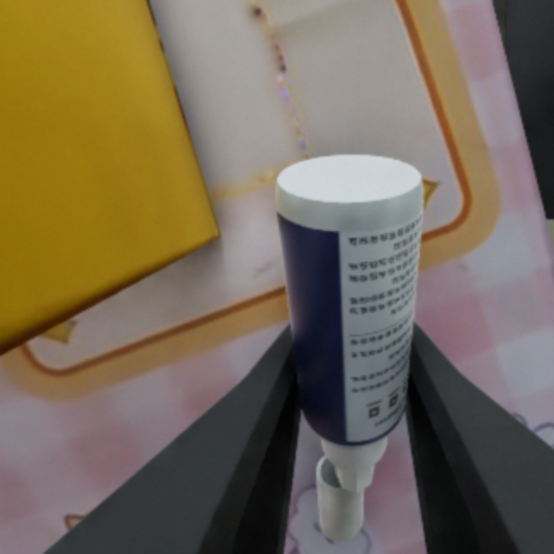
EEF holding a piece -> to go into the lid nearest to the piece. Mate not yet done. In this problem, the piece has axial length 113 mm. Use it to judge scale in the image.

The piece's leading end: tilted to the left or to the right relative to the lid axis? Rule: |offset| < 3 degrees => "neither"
neither

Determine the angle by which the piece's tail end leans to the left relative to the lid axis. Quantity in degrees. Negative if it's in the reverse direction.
1

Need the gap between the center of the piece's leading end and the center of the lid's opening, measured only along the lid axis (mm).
5.0 mm

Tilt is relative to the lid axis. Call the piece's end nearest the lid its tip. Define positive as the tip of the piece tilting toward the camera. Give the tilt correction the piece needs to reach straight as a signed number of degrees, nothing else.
19

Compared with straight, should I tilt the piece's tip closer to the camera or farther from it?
Closer to the camera.

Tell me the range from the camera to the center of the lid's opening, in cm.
16.0 cm

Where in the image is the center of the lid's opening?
(340,469)

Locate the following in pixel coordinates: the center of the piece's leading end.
(355,470)

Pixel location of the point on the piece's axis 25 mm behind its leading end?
(354,428)

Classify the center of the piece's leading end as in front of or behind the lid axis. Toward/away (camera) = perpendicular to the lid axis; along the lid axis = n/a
in front

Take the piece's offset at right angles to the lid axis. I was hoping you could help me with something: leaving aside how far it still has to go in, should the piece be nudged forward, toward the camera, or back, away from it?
back

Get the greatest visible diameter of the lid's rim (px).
41 px

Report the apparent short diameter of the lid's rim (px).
35 px

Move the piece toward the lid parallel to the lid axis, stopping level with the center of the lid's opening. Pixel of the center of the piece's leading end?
(355,482)
